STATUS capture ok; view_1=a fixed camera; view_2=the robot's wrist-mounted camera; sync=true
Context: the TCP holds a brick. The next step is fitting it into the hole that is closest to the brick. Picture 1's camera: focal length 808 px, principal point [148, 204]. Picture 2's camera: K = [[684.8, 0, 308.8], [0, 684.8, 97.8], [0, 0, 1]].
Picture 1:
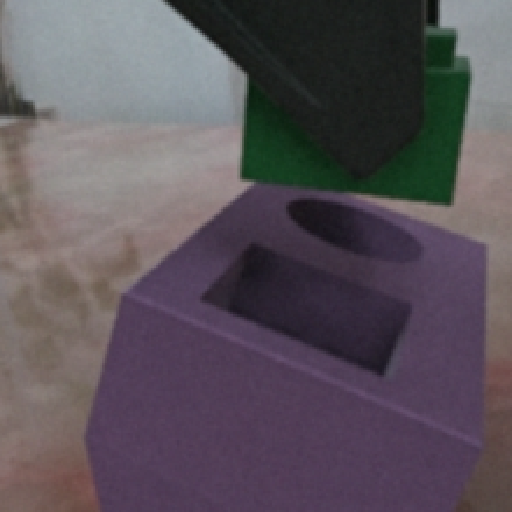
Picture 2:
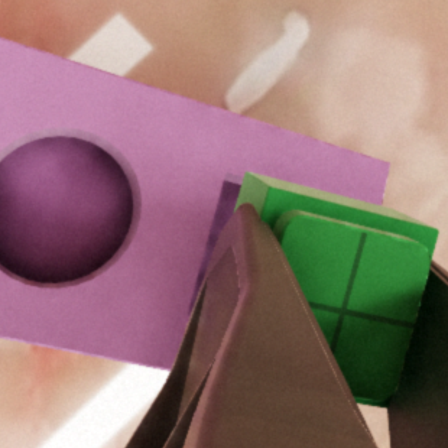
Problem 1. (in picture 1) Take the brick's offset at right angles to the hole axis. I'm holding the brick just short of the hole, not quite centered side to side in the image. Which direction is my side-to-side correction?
Rightward.
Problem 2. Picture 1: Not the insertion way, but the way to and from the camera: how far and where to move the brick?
2.6 mm closer to the camera
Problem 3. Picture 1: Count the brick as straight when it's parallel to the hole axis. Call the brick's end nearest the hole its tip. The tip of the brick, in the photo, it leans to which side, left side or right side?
right
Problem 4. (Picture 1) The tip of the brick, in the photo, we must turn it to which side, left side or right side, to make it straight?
left
